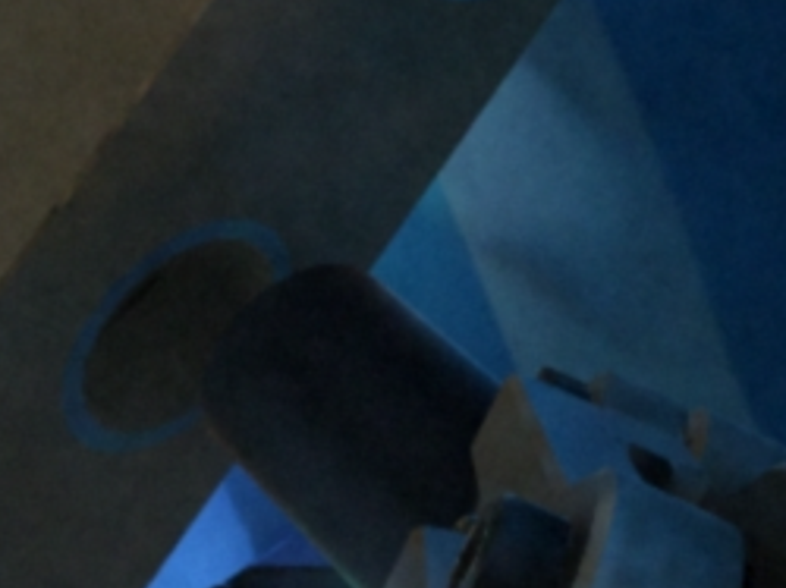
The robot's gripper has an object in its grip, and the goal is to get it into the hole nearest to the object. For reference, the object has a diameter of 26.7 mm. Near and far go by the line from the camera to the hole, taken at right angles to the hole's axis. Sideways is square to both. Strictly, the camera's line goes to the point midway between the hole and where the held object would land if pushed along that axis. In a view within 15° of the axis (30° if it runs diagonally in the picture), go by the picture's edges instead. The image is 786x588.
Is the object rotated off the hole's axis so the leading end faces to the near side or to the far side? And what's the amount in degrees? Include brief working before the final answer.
If it were straight, the object would be seen about 58° from end-on
It's seen about 48° from end-on
Its back end leans 58 - 48 = 10° to the near side, so its leading end points to the far side
Answer: far side, 10 degrees
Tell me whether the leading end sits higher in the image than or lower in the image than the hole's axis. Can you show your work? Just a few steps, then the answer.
Leading end at [300, 361], hole at [183, 336]
Gap along the axis ≈ 18.4 mm
Pushed straight in, it lands at [206, 281]
Its miss has a component of 56.9 px toward the top of the picture
Scale that way ≈ 8.13 px/mm
Offset = 56.9 / 8.13 = 7.0 mm
Answer: higher
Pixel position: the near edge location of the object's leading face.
[242, 307]
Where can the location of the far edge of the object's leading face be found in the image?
[352, 409]
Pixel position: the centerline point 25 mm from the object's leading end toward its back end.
[421, 475]
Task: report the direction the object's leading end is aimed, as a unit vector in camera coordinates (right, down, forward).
[-0.67, -0.41, 0.62]
